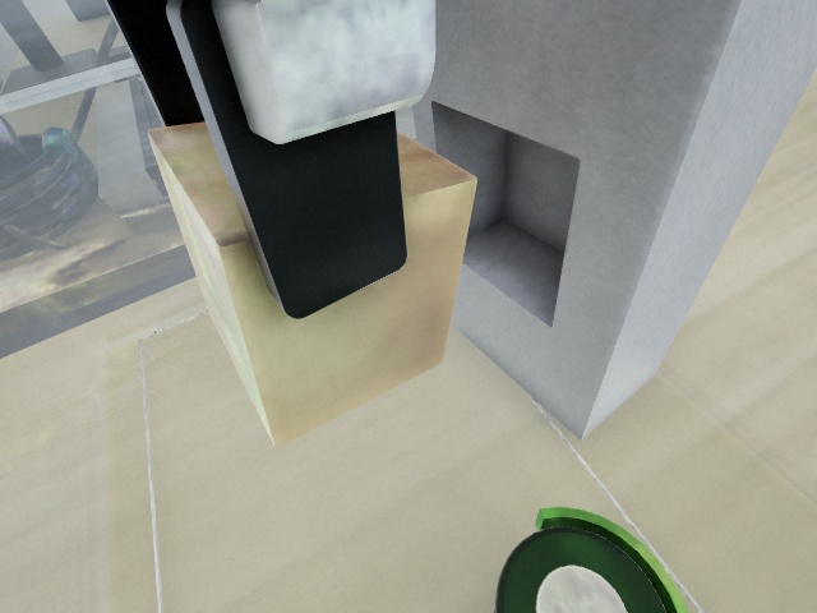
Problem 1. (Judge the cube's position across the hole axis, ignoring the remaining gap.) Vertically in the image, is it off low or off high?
High
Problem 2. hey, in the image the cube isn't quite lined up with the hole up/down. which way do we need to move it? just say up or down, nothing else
down
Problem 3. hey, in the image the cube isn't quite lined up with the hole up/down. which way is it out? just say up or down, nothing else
up
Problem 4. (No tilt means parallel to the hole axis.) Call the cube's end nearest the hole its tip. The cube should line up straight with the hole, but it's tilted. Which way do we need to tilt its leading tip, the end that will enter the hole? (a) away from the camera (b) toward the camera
b
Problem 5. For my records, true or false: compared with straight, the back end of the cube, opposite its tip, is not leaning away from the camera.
True
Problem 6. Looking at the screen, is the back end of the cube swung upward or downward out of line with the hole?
upward
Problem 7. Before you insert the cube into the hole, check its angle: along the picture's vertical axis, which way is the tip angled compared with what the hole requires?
Down
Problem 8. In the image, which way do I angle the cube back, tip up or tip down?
Tip up
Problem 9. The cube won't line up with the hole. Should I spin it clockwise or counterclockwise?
Spin it 3° counterclockwise.
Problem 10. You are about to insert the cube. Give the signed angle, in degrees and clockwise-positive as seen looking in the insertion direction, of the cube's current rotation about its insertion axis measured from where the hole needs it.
+3°
